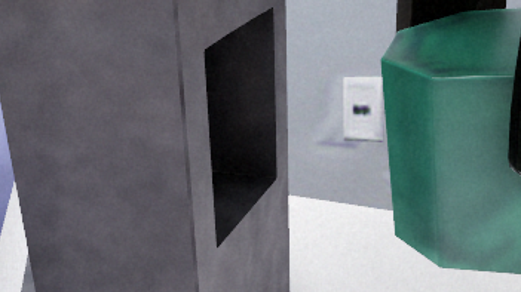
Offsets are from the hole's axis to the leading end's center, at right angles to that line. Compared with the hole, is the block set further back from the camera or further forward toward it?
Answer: Further back

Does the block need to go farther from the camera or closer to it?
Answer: Closer to the camera, by 3.2 mm.

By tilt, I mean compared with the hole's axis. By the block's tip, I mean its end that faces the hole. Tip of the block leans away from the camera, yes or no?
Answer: Yes

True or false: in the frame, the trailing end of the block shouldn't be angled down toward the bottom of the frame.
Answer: False

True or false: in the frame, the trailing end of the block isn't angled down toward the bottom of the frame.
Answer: True
